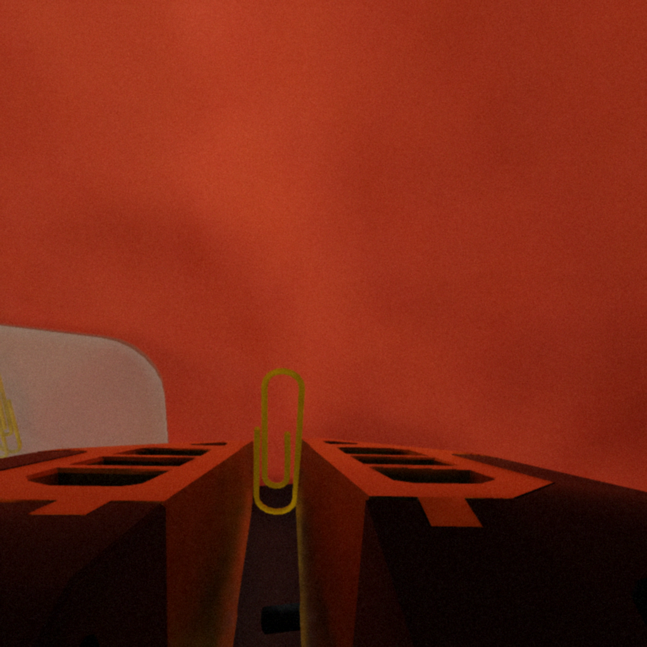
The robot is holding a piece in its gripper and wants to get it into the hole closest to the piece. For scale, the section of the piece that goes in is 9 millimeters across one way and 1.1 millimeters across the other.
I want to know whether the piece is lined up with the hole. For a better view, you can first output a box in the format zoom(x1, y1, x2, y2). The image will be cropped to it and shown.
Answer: zoom(60, 267, 440, 647)
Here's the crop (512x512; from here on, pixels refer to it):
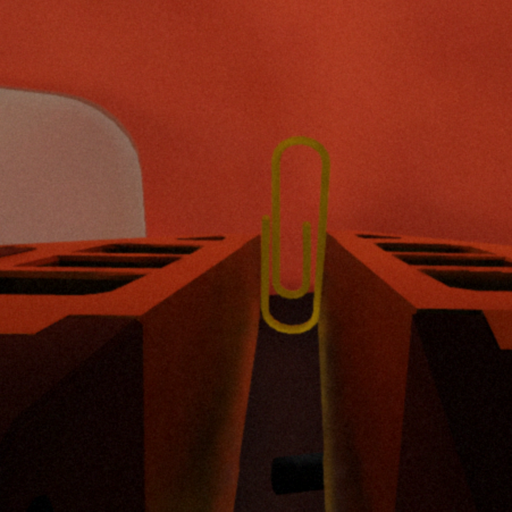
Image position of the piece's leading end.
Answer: [290, 332]
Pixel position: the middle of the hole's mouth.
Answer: [311, 471]
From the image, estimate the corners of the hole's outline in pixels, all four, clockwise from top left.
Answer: [269, 458], [349, 449], [354, 485], [271, 495]
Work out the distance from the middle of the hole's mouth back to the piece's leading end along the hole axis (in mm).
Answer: 34.4 mm
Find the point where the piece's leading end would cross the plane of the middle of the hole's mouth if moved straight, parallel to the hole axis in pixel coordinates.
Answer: [284, 469]
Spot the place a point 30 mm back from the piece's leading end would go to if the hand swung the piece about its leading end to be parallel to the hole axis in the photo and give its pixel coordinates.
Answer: [296, 170]
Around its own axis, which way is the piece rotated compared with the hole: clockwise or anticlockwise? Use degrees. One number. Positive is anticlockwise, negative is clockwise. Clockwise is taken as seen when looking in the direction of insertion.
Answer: -11
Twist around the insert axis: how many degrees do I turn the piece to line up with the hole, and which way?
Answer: 11°, counterclockwise
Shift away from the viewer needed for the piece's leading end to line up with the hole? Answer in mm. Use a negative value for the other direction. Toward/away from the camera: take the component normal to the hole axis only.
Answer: -0.3
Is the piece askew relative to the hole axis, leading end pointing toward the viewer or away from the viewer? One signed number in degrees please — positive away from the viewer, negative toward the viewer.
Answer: -1
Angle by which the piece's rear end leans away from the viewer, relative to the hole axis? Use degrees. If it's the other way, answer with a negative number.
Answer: 1
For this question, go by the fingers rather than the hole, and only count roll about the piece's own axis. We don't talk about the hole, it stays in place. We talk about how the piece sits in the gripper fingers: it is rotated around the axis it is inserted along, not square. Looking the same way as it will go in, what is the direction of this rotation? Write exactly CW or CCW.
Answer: CW
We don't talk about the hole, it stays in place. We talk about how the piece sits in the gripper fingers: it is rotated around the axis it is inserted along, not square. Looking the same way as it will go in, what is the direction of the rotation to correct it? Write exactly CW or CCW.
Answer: CCW
